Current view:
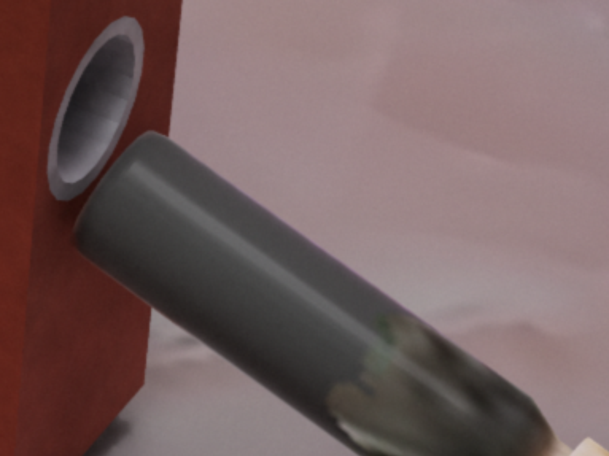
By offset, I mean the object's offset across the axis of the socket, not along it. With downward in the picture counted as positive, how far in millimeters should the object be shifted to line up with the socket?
-7.5 mm
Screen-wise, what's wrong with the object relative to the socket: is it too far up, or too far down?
It's too far down on the screen.
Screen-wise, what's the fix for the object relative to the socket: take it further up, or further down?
Take it further up on the screen.
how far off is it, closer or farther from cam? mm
farther, 4.0 mm
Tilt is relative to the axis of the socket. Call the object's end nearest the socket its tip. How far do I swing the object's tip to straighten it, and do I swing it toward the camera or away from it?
8°, away from the camera
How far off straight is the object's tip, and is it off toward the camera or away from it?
8°, toward the camera
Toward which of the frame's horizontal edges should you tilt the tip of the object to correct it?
Toward the bottom edge
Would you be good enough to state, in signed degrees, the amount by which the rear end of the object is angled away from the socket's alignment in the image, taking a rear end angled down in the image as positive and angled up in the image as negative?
+14°
